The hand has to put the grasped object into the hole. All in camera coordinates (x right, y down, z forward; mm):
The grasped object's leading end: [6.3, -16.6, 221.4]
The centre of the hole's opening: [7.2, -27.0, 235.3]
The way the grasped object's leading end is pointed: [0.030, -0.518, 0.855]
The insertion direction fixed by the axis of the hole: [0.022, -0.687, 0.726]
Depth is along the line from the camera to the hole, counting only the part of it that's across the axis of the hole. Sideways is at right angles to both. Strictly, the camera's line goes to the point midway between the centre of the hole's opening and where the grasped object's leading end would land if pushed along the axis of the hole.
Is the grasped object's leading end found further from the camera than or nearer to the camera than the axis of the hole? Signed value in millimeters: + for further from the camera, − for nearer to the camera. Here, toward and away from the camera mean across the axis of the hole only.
-2.0
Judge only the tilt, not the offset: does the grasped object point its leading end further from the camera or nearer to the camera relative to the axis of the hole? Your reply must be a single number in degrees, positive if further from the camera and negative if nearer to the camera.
12
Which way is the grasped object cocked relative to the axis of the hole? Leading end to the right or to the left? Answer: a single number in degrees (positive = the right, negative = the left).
0
